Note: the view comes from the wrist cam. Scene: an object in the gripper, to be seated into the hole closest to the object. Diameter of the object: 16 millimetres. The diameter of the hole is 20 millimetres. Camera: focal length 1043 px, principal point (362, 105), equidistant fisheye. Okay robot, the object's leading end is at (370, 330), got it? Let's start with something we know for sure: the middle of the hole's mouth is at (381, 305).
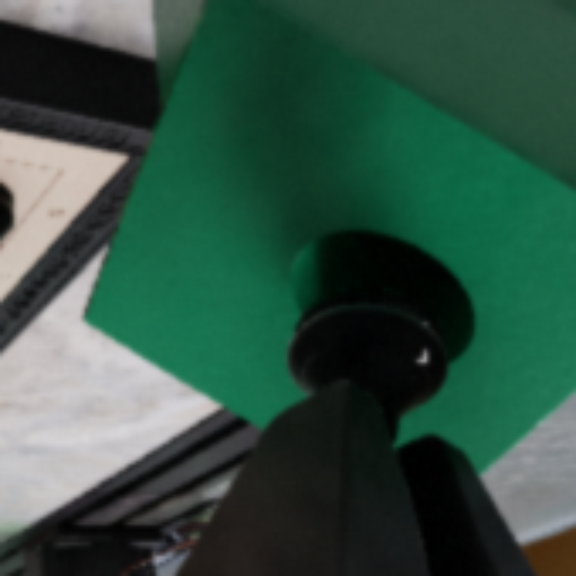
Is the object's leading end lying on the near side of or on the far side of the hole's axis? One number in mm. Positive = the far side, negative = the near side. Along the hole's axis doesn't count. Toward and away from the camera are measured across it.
0.4
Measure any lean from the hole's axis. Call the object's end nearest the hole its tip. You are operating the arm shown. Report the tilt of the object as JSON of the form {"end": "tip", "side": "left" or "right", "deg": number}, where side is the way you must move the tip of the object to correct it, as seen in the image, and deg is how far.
{"end": "tip", "side": "right", "deg": 16}
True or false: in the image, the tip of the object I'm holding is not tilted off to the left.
False
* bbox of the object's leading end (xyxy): [296, 282, 445, 373]
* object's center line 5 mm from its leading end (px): (366, 370)
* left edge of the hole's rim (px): (293, 264)
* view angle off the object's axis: 53 degrees
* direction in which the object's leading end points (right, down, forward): [0.07, -0.65, 0.76]
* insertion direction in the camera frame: [0.33, -0.54, 0.77]
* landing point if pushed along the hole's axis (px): (380, 308)
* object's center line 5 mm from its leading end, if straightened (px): (353, 365)
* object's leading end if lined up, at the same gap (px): (370, 327)
